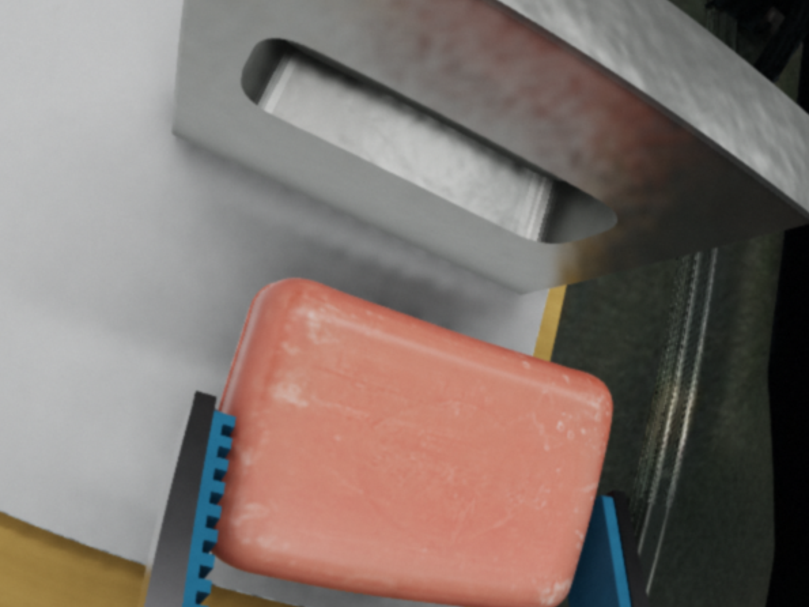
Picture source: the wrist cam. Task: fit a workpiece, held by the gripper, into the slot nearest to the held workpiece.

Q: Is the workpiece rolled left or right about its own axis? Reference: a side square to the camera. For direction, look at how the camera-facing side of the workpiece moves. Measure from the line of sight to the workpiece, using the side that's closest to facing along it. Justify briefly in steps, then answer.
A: Across its leading end, its midline runs from [280, 274] to [583, 375]
Square to the camera, that would run from [281, 287] to [614, 372]
So it's rolled about 24° right
So: right
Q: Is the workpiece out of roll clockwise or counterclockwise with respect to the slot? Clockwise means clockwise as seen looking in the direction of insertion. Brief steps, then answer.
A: Across its leading end, its midline runs from [280, 274] to [583, 375]
Matched to the slot, that would run from [279, 274] to [586, 375]
So it's rolled about 2° clockwise
So: clockwise
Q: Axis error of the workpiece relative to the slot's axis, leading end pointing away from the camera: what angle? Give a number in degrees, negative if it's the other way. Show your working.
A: If it were straight, the workpiece would be seen about 78° from end-on
It's seen about 81° from end-on
Its back end leans 81 - 78 = 3° away from the camera, so its leading end points toward the camera
So: -3
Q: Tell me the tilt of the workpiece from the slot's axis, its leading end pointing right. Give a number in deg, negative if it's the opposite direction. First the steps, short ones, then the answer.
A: Leading end at [447, 331]
50 mm back along its center line: [386, 568]
If it were straight, that would be at [371, 565]
The difference has a component of 16.1 px right
At about 5.07 px/mm, that's 16.1 / 5.07 = 3.2 mm
Its back end leans asin(3.2 / 50) = 4° that way, so its leading end points left
So: -4
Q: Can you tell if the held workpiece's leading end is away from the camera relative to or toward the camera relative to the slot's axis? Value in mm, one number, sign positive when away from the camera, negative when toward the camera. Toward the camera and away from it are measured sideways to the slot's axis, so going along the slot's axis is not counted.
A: 11.9
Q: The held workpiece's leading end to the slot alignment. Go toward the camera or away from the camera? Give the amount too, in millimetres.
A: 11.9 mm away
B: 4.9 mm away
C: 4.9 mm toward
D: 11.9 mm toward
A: D
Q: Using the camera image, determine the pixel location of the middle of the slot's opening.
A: [429, 154]
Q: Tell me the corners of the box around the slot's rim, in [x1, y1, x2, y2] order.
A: [241, 41, 616, 243]
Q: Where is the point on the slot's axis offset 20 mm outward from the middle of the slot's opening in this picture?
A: [396, 243]
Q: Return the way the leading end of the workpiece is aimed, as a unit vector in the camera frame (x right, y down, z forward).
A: [0.24, -0.93, 0.29]
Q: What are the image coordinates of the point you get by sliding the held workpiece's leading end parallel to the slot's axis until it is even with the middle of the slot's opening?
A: [489, 200]
